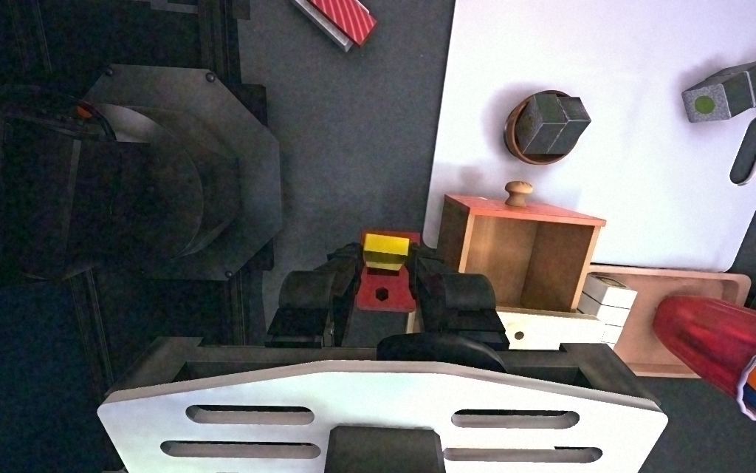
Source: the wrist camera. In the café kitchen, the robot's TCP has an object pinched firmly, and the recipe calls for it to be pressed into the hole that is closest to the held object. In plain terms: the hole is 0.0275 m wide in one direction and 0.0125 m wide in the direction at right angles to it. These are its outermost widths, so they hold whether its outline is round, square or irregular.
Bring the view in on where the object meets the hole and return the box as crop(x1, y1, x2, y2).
crop(320, 190, 420, 290)
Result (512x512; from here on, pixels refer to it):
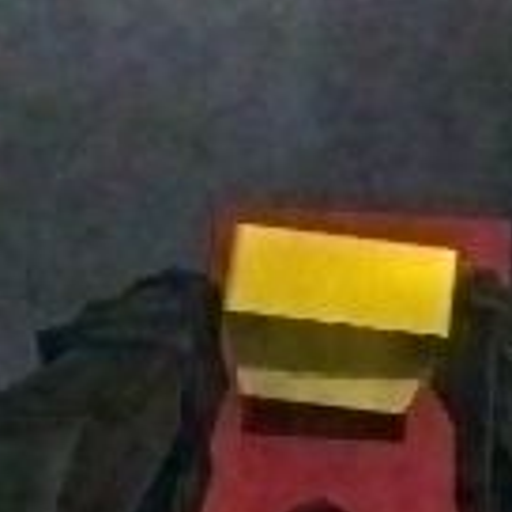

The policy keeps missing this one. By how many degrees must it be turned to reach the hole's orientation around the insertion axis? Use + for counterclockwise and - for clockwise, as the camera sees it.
3.9°

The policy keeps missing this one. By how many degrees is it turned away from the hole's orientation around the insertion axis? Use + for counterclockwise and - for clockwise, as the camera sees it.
-3.9°

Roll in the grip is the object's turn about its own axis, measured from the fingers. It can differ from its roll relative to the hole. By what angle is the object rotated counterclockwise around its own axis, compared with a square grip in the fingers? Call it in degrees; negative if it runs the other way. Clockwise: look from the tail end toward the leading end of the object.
-5.3

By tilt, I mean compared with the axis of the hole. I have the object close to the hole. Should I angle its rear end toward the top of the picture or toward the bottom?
Top

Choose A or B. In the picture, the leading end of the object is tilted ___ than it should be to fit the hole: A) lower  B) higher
B

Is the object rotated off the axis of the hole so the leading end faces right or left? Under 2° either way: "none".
none

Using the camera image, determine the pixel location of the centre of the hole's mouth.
[324, 400]

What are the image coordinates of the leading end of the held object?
[324, 373]

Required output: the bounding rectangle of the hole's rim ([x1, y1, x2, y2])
[240, 359, 407, 442]

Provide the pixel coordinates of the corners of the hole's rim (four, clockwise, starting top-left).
[245, 359], [407, 368], [404, 442], [240, 433]

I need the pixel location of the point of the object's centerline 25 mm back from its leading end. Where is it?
[328, 348]

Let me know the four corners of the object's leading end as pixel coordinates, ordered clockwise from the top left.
[248, 331], [409, 351], [402, 414], [240, 394]

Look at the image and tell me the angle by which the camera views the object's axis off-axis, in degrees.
7.8

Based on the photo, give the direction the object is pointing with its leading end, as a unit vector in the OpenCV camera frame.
[0.00, 0.22, 0.98]

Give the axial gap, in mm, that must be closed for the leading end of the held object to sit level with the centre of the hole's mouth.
Hard to tell when looking along the axis: probably 10 to 38 mm. A side view would help.

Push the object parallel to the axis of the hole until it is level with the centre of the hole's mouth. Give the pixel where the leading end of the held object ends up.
[323, 402]

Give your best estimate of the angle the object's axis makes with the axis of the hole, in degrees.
4.0
